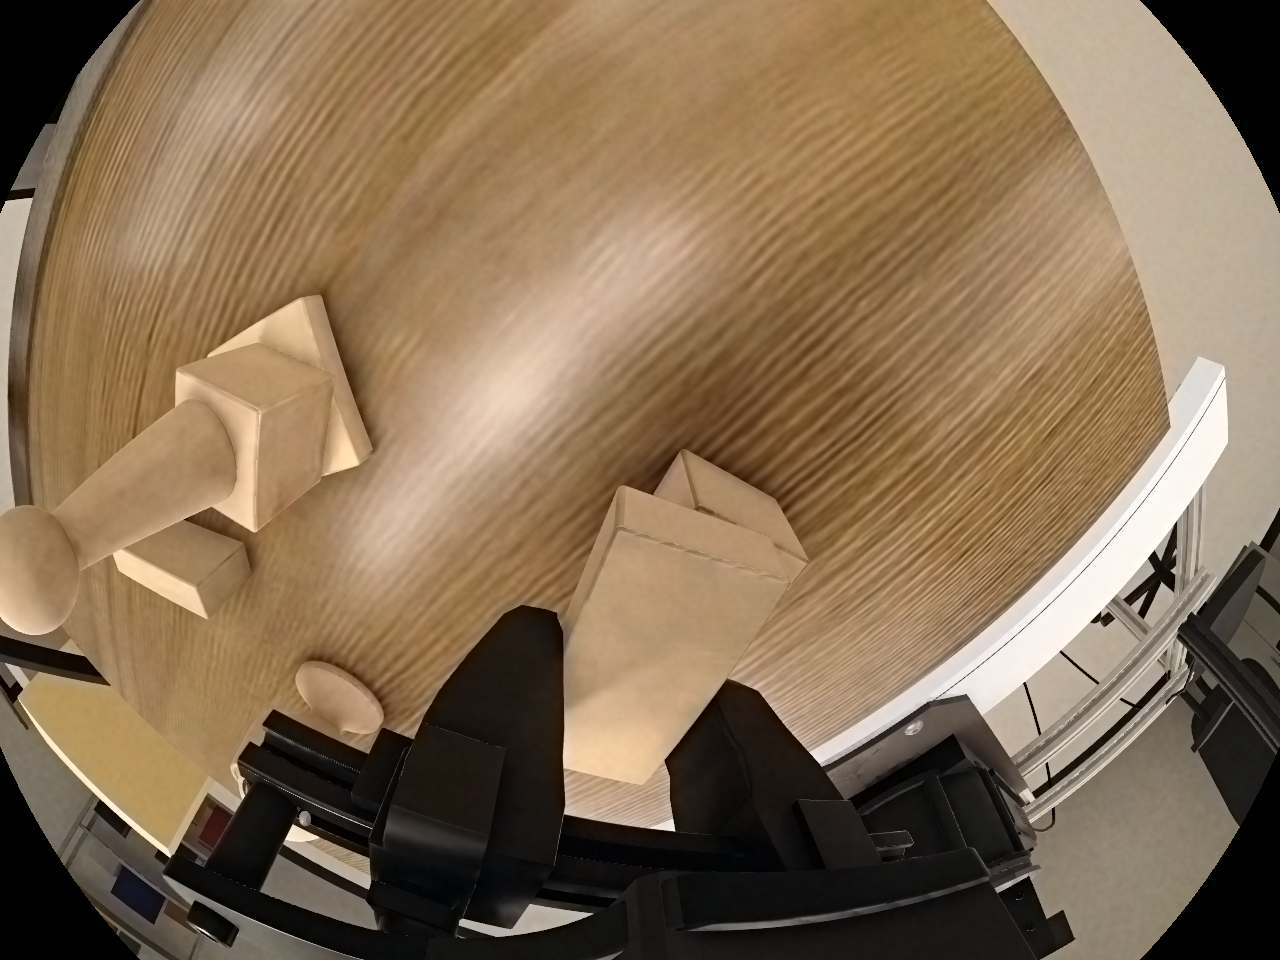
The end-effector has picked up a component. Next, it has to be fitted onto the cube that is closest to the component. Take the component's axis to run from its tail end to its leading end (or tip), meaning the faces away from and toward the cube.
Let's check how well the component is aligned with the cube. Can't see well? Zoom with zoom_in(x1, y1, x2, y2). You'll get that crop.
zoom_in(400, 410, 890, 900)
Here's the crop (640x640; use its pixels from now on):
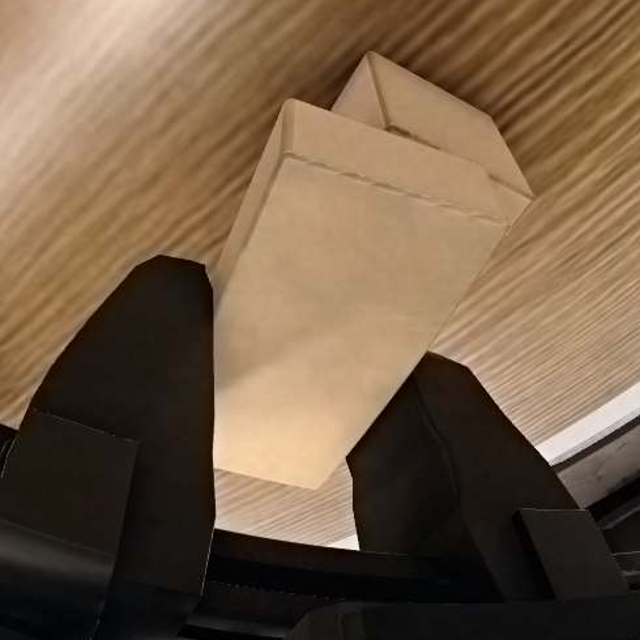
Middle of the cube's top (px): (415, 234)
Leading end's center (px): (304, 299)
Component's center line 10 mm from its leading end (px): (305, 347)
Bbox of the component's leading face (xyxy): [165, 94, 486, 428]
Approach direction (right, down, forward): [-0.01, -0.41, 0.91]
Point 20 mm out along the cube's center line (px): (435, 321)
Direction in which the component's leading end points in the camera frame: [-0.02, -0.40, 0.92]
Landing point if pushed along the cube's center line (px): (305, 256)
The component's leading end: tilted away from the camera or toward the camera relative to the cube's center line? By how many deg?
Away, 1°
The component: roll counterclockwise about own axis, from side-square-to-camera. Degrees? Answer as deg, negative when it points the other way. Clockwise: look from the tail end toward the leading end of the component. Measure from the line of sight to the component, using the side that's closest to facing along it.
-22
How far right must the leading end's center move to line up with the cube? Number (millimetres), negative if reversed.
18.1
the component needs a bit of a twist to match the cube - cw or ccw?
cw
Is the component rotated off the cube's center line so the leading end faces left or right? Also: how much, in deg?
Left, 1°
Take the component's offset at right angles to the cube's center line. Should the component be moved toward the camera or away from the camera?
toward the camera
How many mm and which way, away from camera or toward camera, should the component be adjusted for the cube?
1.9 mm toward the camera.
